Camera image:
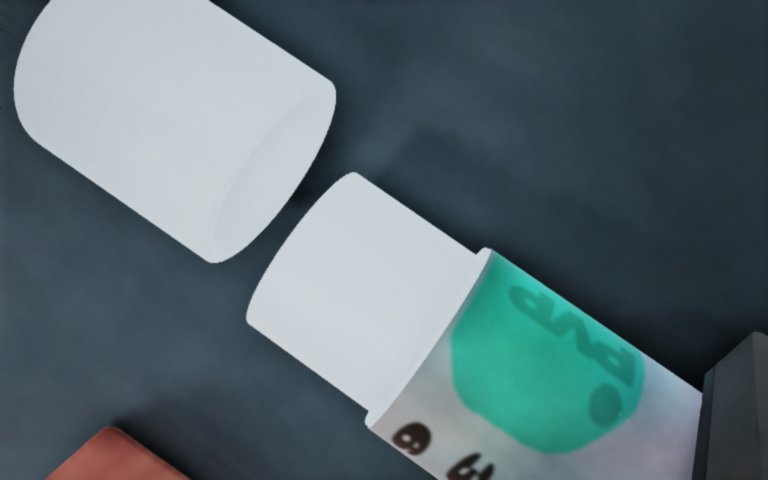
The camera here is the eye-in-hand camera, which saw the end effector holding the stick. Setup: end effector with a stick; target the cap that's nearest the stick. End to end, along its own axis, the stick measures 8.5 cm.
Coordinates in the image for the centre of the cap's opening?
[275, 175]
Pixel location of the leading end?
[304, 247]
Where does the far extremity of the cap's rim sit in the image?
[292, 190]
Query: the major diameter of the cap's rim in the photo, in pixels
189 px
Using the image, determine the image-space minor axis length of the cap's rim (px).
54 px
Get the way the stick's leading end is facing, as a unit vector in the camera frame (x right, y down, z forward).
[-0.82, -0.57, 0.08]
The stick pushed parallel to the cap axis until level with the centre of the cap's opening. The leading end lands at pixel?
[253, 212]
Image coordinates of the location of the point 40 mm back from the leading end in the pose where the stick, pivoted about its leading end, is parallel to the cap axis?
[611, 458]
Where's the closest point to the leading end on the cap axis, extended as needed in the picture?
[327, 210]
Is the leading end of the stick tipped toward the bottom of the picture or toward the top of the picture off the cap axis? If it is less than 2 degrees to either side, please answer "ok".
ok
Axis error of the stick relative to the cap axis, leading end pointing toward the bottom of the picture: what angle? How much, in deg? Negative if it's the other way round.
-1
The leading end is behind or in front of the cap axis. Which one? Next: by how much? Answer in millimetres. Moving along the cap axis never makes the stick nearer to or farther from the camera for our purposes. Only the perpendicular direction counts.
Behind, 1 mm
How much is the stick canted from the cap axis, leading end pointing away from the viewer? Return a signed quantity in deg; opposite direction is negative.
1
